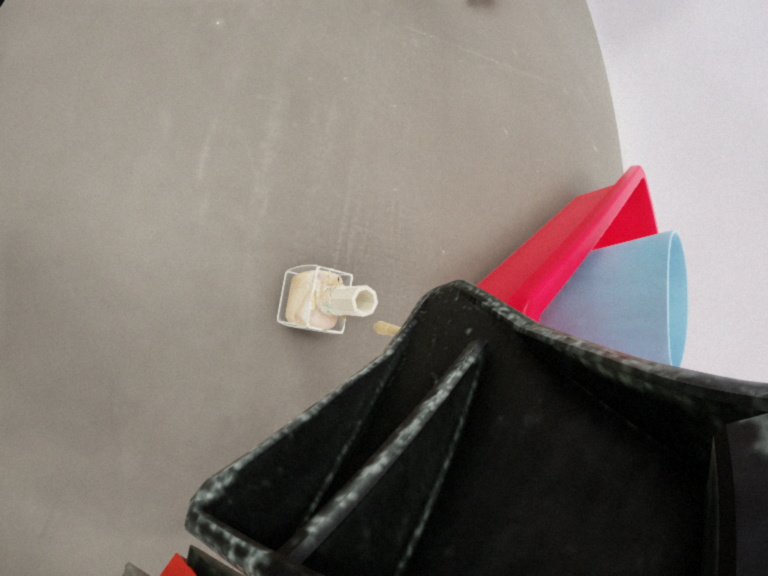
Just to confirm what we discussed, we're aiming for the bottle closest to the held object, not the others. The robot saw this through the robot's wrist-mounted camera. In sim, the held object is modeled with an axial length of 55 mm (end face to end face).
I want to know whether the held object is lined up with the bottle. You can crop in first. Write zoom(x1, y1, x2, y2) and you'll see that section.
zoom(310, 270, 430, 390)
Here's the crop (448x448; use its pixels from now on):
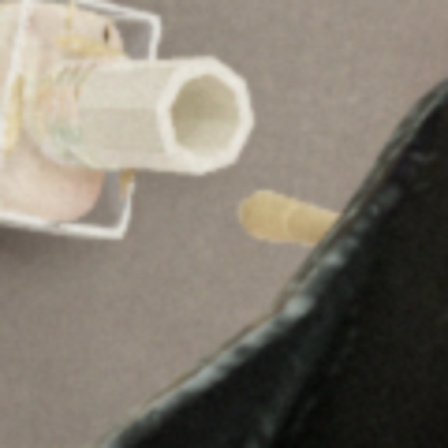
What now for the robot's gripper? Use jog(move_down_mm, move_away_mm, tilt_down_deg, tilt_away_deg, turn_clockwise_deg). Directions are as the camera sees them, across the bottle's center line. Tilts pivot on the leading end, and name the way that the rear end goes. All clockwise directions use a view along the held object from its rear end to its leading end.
jog(-8.8, -3.1, -3, 5, 0)
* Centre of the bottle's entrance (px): [205, 116]
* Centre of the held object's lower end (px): [246, 211]
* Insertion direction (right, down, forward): [-0.58, 0.02, 0.81]
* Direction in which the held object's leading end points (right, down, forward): [-0.51, -0.02, 0.86]
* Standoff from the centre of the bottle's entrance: 3.5 mm
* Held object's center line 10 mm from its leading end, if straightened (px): [309, 218]
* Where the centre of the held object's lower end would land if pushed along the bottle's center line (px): [226, 208]
